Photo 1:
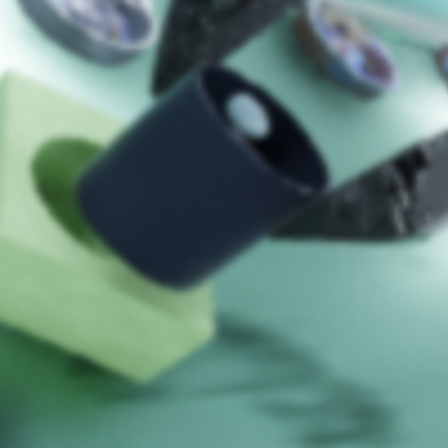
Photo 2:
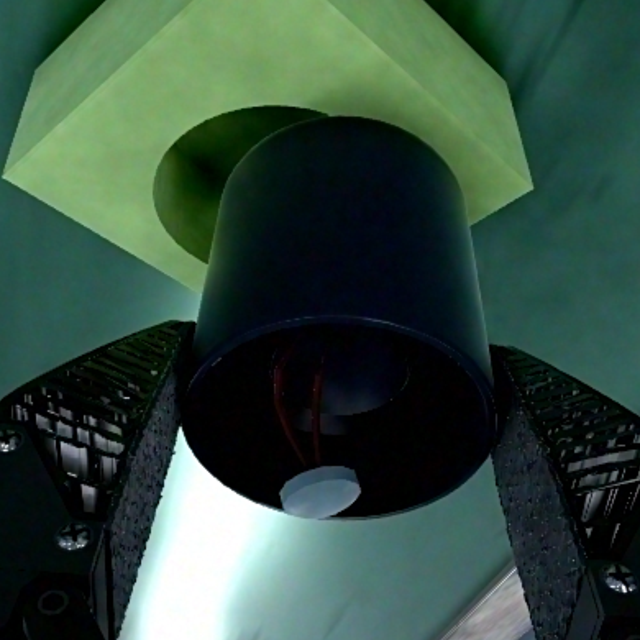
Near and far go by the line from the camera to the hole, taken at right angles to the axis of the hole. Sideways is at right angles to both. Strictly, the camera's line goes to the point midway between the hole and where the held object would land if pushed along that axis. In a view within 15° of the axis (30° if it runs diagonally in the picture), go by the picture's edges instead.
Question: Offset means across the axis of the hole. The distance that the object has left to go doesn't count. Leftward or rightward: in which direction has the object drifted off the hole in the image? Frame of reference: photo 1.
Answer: Rightward

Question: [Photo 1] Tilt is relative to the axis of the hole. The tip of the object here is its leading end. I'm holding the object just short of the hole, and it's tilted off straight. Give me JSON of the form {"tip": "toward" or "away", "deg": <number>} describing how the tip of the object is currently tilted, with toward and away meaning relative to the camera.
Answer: {"tip": "toward", "deg": 9}

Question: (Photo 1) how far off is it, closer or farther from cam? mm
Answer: closer, 4.4 mm

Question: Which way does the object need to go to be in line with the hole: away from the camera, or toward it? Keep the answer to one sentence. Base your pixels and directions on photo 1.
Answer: It needs to go away from the camera.
